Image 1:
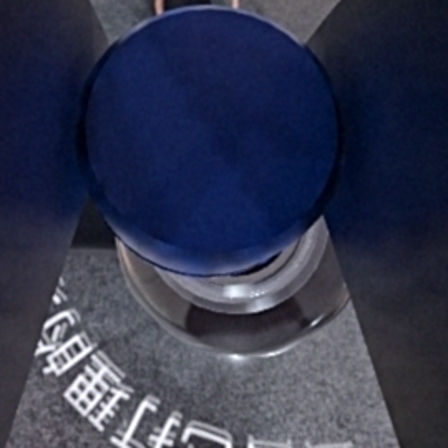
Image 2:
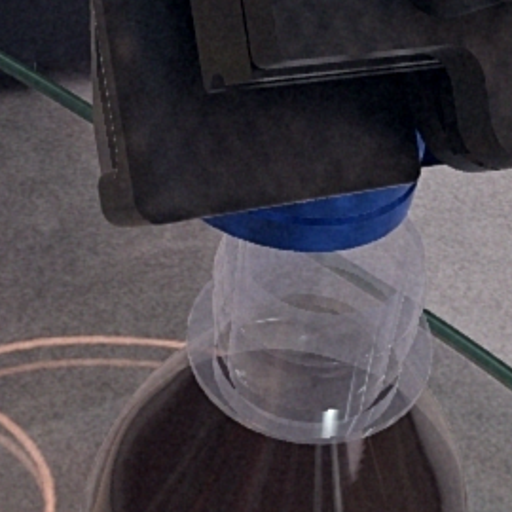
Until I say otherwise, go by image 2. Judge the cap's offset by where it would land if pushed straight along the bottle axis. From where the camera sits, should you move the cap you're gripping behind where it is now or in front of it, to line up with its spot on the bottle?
In front
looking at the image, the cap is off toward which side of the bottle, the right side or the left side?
the left side
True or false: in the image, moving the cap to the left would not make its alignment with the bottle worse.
False
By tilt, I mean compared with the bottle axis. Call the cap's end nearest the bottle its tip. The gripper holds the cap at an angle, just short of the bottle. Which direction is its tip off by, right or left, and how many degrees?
Left, 3 degrees
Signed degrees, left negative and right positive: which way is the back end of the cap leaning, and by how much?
+3°
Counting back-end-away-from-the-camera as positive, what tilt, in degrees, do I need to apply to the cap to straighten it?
-8 degrees
